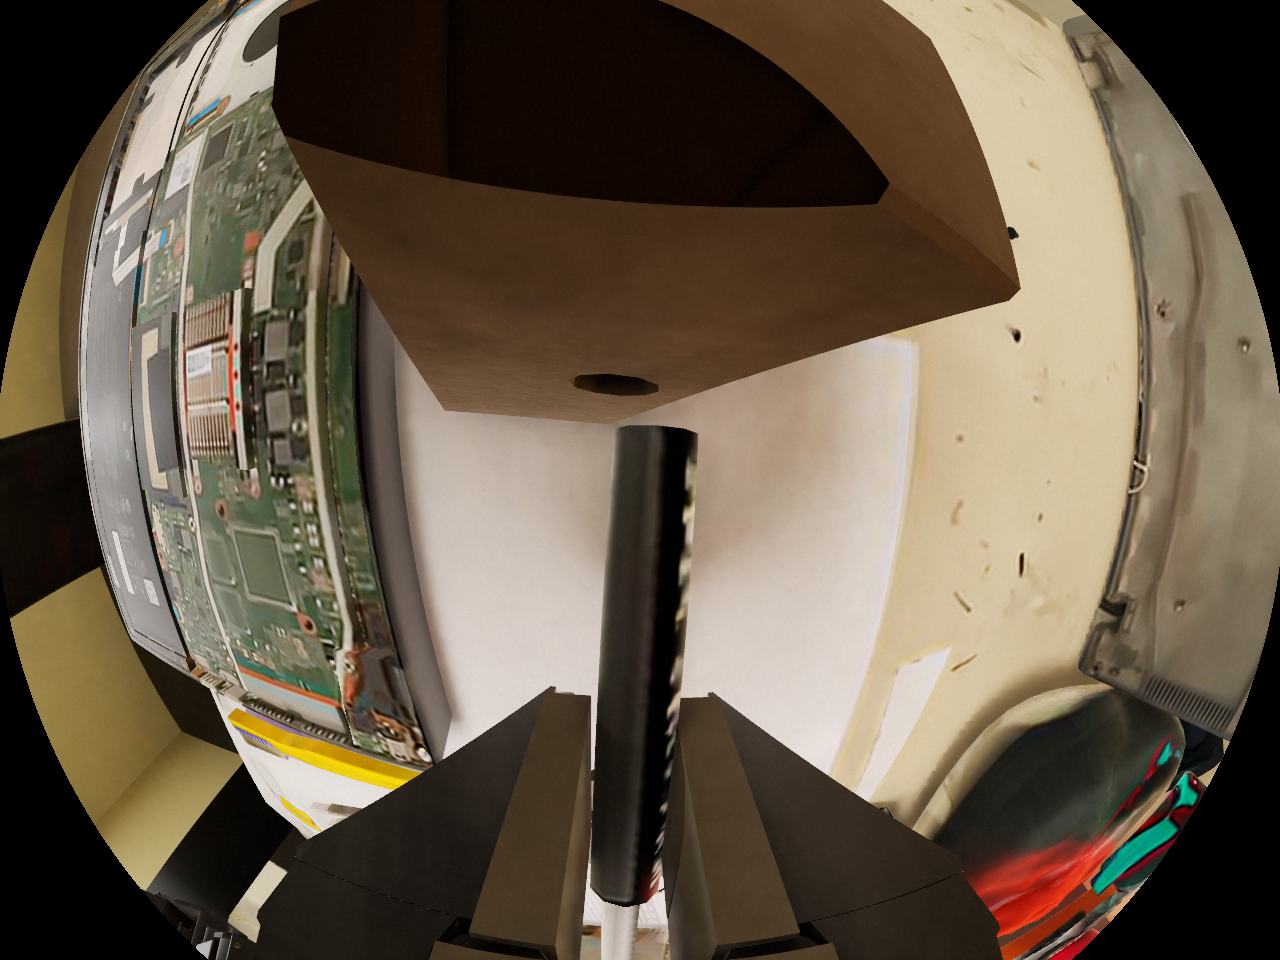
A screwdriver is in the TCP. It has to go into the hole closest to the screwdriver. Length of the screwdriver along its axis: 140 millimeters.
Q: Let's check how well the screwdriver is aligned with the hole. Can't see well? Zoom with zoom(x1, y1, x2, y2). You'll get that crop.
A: zoom(400, 290, 880, 770)
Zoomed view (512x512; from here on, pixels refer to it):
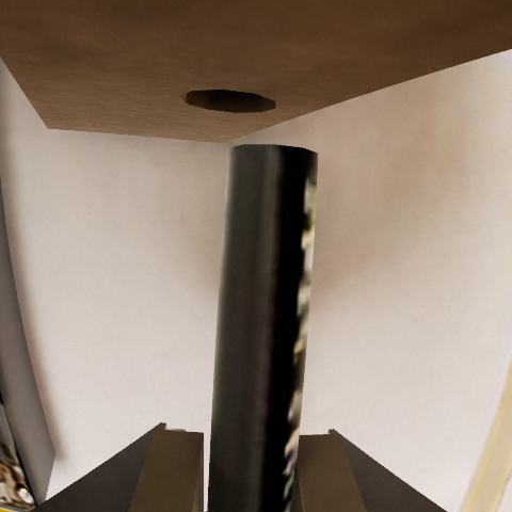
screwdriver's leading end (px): [274, 149]
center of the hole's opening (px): [230, 102]
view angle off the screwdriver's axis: 84°
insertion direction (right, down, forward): [0.06, -1.00, 0.00]
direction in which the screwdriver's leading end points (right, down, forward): [0.06, -1.00, -0.02]
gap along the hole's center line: 4.9 mm
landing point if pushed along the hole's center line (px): [277, 104]
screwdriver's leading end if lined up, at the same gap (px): [226, 147]
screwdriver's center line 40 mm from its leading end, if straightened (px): [251, 491]
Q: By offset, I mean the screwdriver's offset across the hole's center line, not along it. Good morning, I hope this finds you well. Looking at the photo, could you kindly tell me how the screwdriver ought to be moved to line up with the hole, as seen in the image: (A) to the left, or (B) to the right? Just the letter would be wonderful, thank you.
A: A
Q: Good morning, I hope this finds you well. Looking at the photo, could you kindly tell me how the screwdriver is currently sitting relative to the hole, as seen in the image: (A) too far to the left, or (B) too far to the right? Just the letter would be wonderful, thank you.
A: B
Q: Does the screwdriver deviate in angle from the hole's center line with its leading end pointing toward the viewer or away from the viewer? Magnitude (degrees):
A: toward, 1°
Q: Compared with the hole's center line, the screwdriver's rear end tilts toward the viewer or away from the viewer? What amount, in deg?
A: away, 1°
